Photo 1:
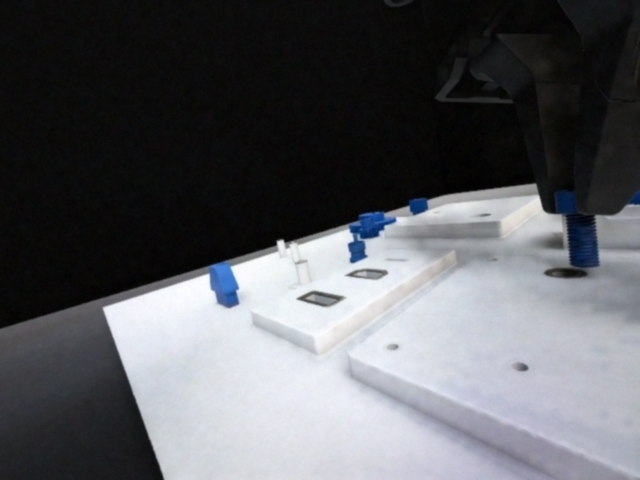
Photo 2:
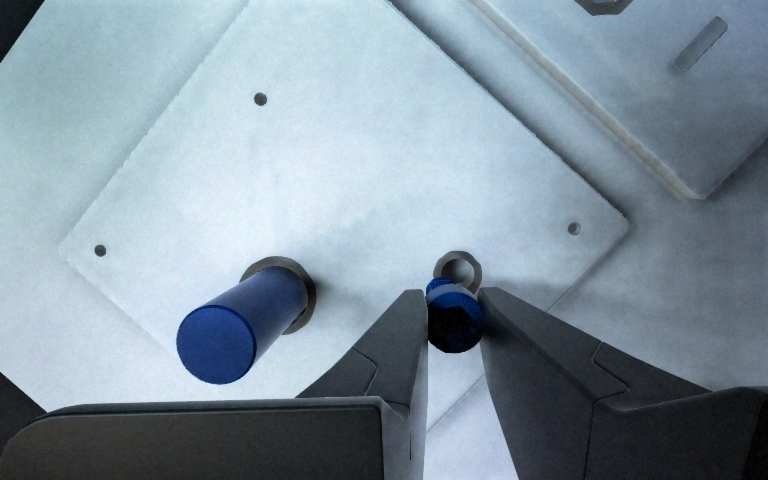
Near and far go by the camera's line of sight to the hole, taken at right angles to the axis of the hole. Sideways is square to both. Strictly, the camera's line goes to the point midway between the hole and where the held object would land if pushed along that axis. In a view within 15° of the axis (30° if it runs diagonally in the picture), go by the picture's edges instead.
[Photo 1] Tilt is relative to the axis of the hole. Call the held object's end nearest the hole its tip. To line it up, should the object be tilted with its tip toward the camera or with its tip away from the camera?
Tilt it 2.4° with its tip away from the camera.
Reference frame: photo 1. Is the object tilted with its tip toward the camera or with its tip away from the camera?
It's tilted 2.4° with its tip toward the camera.
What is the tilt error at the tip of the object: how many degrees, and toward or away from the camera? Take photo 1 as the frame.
2.4° toward the camera
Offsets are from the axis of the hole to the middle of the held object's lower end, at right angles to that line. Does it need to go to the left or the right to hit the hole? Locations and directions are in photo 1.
left
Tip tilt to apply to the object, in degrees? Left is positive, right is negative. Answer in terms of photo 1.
+2.3°
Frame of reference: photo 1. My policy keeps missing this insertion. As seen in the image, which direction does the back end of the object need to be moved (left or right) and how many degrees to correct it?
Right, 2.3 degrees
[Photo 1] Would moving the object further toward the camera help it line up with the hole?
No
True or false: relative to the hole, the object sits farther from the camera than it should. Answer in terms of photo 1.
False
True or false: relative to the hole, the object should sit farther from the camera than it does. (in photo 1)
True
